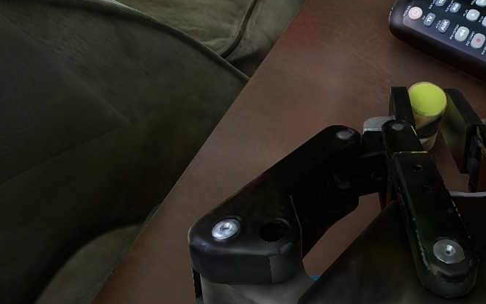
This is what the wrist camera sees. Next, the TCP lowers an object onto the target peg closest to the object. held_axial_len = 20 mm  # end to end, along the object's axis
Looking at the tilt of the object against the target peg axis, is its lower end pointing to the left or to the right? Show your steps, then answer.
Lower end at [420, 119]
10 mm back along its center line: [423, 108]
If it were straight, that would be at [421, 109]
The difference has a component of 1.7 px to the right
At about 2.18 px/mm, that's 1.7 / 2.18 = 0.8 mm
Its back end leans asin(0.8 / 10) = 5° that way, so its lower end points to the left
So: left
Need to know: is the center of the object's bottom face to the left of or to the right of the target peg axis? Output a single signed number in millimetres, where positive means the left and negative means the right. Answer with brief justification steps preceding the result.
Lower end at [420, 119], target peg at [420, 121]
Gap along the axis ≈ 1.7 mm
Pushed straight on, it lands at [420, 120]
Its miss has a component of 0.7 px to the left
Scale that way ≈ 2.07 px/mm
Offset = 0.7 / 2.07 = 0.3 mm
So: 0.3
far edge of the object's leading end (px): [422, 103]
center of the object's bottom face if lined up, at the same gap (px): [420, 119]
